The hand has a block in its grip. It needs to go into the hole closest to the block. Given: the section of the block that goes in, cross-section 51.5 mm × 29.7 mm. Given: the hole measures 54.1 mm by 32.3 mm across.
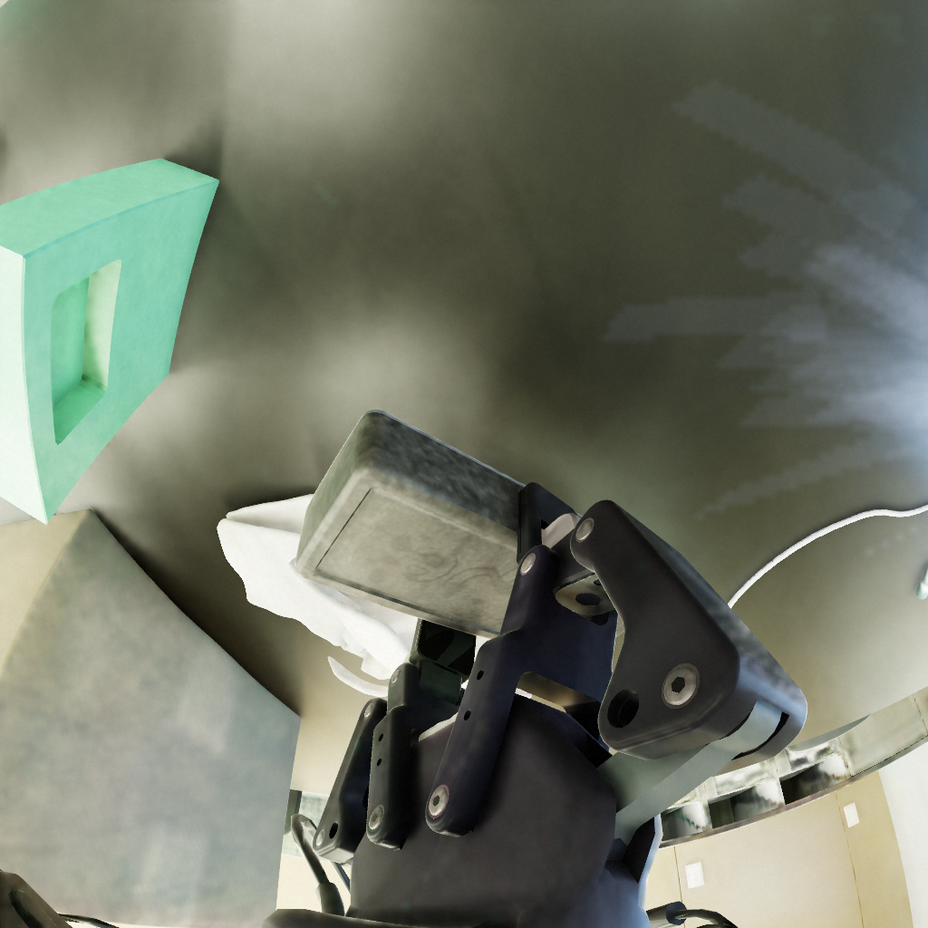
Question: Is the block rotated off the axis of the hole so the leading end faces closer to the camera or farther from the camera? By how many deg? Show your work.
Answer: Leading end at (325, 488)
50 mm back along its center line: (463, 548)
If it were straight, that would be at (470, 547)
The difference has a component of 5.2 px farther from the camera
At about 1.2 px/mm, that's 5.2 / 1.2 = 4.3 mm
Its back end leans asin(4.3 / 50) = 5° that way, so its leading end points closer to the camera
=> closer, 5°
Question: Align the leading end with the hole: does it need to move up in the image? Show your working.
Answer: Leading end at (325, 488), hole at (83, 354)
Gap along the axis ≈ 88.3 mm
Pushed straight in, it lands at (77, 372)
Its miss has a component of 18.8 px down in the image
Scale that way ≈ 3.31 px/mm
Offset = 18.8 / 3.31 = 5.7 mm
=> yes
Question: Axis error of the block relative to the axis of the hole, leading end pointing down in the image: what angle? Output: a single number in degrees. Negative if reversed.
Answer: -1
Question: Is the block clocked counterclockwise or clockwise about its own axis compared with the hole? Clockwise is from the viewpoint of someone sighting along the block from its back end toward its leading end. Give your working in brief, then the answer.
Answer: Across its leading end, its midline runs from (296, 536) to (362, 430)
Matched to the hole, that would run from (298, 531) to (361, 435)
So it's rolled about 6° clockwise
=> clockwise
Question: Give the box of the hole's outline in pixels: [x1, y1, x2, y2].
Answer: [51, 256, 123, 449]
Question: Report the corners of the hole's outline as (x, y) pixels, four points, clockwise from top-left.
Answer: (51, 297), (123, 256), (107, 393), (55, 449)
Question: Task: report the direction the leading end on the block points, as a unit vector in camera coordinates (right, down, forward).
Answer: [-0.82, -0.42, -0.40]
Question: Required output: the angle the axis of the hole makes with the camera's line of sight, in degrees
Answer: 60°
